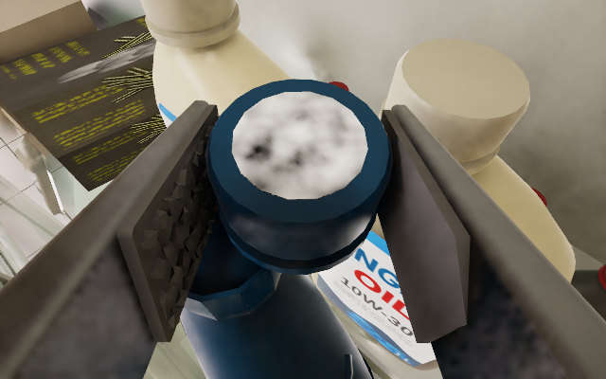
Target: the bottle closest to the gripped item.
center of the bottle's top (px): [214, 232]
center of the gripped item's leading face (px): [298, 198]
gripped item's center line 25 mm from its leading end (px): [299, 140]
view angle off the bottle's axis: 29°
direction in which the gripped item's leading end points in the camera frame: [-0.03, 0.50, 0.87]

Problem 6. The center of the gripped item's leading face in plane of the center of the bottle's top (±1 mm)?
no
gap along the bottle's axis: 5 mm
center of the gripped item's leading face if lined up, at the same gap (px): [211, 224]
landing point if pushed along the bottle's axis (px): [298, 207]

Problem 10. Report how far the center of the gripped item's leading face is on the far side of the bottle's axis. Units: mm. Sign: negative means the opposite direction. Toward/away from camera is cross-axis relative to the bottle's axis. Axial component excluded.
+2

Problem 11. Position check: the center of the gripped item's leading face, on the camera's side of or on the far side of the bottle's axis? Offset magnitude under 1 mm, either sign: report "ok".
far side

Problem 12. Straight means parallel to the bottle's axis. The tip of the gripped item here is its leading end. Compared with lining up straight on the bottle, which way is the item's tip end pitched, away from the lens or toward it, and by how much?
Away from the lens, 3°

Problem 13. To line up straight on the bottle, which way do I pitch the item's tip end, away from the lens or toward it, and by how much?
Toward the lens, 3°

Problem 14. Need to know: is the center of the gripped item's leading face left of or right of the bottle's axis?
right

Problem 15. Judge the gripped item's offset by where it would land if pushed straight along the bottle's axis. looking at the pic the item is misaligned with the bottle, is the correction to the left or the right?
to the left
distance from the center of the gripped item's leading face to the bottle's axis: 24 mm
